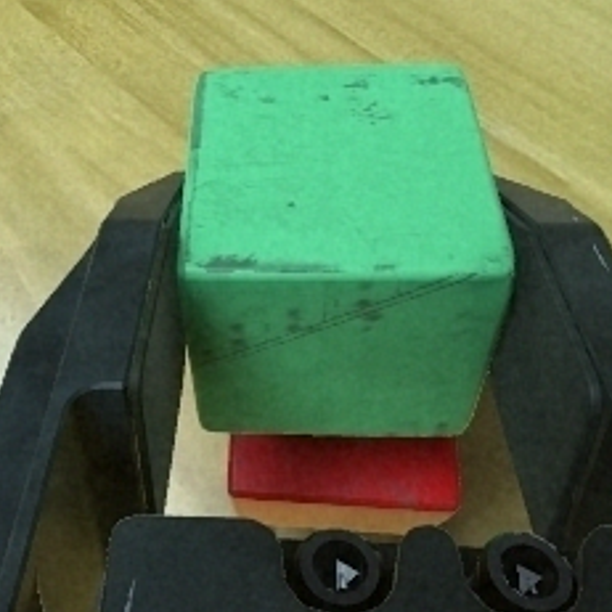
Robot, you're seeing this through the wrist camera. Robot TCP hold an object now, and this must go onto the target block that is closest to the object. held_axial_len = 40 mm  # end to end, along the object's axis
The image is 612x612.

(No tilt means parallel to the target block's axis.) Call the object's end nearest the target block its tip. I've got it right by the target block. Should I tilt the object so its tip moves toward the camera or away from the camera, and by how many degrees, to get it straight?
Tip away from the camera, 15°
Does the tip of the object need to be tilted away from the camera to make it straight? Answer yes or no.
yes
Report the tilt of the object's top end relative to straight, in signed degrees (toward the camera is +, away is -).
-15°
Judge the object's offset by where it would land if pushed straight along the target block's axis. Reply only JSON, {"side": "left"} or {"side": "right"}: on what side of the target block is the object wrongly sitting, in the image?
{"side": "left"}
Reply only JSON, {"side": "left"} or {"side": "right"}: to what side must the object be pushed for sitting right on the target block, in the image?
{"side": "right"}
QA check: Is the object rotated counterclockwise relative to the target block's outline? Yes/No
Yes
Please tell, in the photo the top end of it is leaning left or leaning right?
left
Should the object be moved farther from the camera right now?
No
